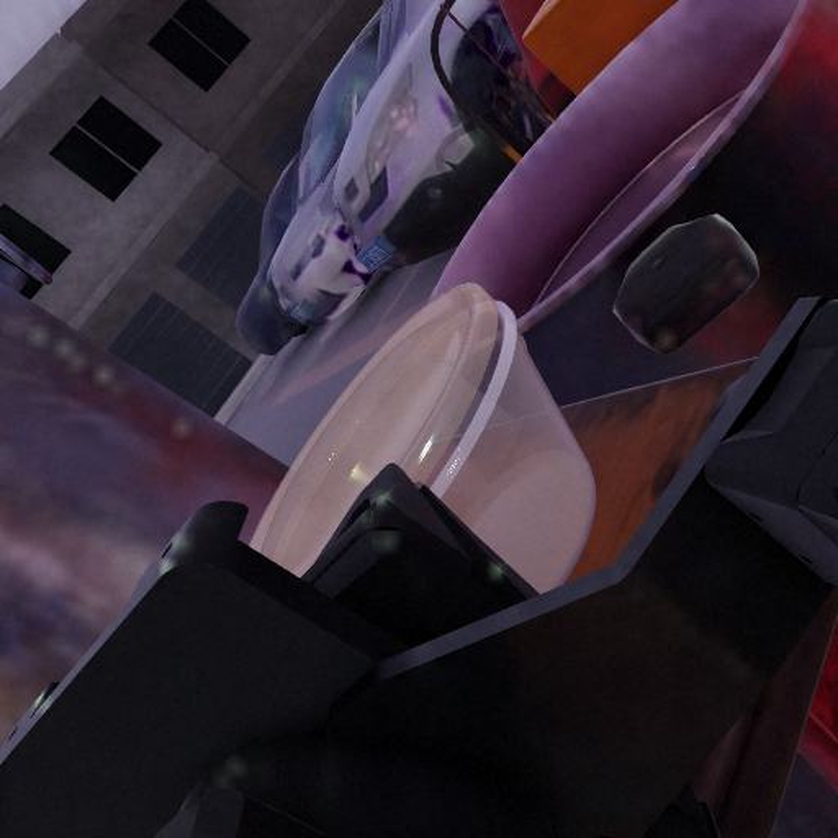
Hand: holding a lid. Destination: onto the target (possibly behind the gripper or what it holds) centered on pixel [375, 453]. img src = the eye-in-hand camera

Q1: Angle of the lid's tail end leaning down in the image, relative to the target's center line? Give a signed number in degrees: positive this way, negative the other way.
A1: 0
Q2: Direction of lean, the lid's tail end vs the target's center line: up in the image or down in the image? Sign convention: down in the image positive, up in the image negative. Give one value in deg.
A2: 0
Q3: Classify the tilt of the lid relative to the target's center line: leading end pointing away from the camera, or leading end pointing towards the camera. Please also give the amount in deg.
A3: away, 1 degree
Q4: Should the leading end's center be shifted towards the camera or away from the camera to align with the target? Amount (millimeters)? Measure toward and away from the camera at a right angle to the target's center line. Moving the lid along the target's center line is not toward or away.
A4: Can't tell exactly from this view: probably between 5 mm towards and 6 mm away. I'd look again from closer, or from another side.
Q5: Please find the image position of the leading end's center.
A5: (364, 453)
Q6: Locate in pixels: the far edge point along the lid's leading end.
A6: (332, 429)
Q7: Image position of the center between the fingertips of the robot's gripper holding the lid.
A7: (393, 489)
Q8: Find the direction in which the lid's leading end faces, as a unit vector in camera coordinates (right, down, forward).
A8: [0.77, 0.57, 0.28]
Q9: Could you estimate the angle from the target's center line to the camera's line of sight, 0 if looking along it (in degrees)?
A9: 75 degrees
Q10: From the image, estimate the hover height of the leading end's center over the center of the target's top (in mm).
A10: 3 mm
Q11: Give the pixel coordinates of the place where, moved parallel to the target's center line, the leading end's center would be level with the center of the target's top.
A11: (371, 458)
